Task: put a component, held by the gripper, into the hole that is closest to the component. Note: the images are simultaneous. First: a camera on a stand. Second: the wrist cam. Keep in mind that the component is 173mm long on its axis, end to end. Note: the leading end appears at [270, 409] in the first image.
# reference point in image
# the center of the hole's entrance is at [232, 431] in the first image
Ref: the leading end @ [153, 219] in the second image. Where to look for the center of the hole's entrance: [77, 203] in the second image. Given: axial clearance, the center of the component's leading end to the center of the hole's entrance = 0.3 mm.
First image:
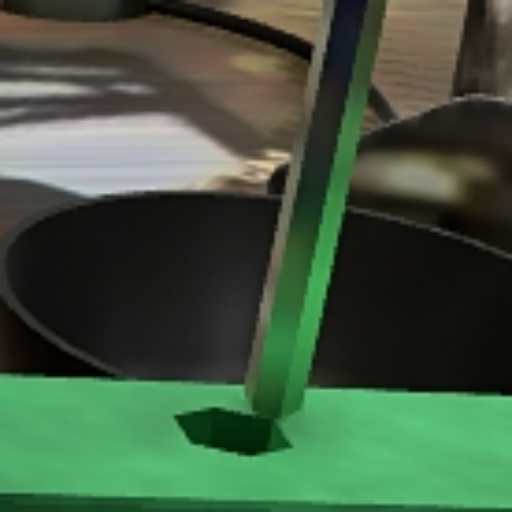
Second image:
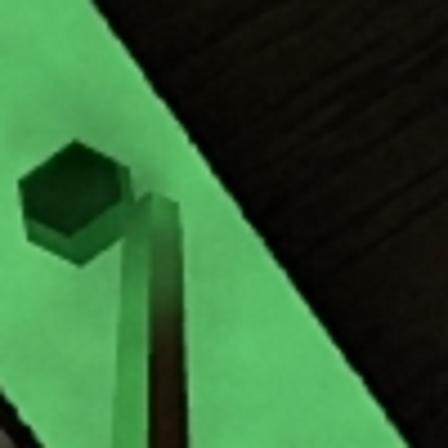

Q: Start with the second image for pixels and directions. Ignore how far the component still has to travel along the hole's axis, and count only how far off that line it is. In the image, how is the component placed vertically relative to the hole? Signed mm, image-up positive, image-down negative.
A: -1.2 mm
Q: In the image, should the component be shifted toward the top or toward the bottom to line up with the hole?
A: Toward the top
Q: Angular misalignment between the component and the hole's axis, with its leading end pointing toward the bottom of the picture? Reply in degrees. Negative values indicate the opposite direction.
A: -1
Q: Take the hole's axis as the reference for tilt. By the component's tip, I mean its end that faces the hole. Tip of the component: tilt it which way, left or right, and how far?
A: 4° to the left
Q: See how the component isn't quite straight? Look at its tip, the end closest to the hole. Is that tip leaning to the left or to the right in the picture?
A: Right
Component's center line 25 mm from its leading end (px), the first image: [328, 103]
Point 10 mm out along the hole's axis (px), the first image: [255, 306]
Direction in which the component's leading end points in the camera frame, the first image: [-0.20, 0.92, 0.33]
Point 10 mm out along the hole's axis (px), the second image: [88, 226]
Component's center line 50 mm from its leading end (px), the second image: [186, 384]
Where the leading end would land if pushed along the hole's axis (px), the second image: [152, 218]
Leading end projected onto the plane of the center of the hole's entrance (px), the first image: [270, 413]
